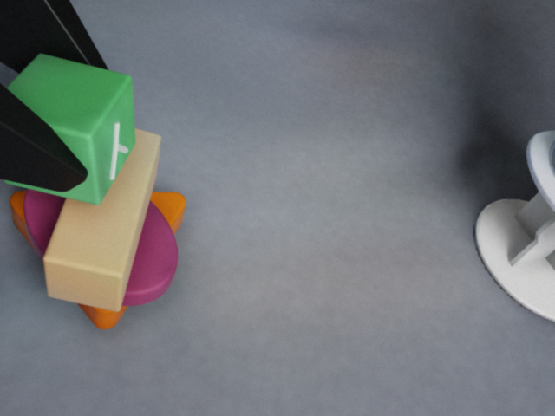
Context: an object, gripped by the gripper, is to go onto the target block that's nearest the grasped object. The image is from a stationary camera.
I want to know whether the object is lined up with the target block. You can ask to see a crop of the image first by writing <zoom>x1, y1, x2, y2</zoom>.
<zoom>0, 30, 300, 330</zoom>
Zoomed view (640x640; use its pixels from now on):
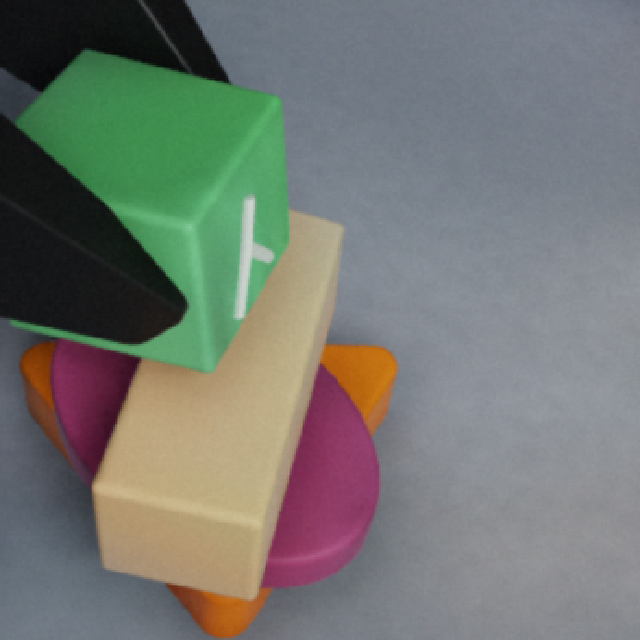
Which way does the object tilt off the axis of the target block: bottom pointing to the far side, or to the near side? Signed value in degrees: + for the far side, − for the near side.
-5
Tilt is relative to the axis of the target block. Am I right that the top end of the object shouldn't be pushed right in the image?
No
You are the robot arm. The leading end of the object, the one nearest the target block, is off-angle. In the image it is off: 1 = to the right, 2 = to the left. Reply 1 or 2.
1
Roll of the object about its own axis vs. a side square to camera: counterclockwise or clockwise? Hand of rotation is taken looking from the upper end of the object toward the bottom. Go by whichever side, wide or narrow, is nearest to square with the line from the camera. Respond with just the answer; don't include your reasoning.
Clockwise
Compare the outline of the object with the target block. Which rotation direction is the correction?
Counterclockwise
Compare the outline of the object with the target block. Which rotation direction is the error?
Clockwise
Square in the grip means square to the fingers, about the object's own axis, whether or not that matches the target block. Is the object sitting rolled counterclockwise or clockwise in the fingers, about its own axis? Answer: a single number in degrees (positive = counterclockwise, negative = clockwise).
-7
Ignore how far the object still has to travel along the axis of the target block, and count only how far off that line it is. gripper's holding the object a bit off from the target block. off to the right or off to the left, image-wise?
to the left
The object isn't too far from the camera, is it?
Yes, it is.
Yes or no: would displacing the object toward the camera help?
Yes
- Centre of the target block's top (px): x=231, y=334
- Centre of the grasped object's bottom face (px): x=159, y=281
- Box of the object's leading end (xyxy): [7, 197, 294, 379]
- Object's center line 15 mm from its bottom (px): x=144, y=198
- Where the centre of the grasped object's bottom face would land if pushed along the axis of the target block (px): x=159, y=299
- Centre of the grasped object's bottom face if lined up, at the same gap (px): x=232, y=318
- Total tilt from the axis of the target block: 8 deg
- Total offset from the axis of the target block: 11.7 mm
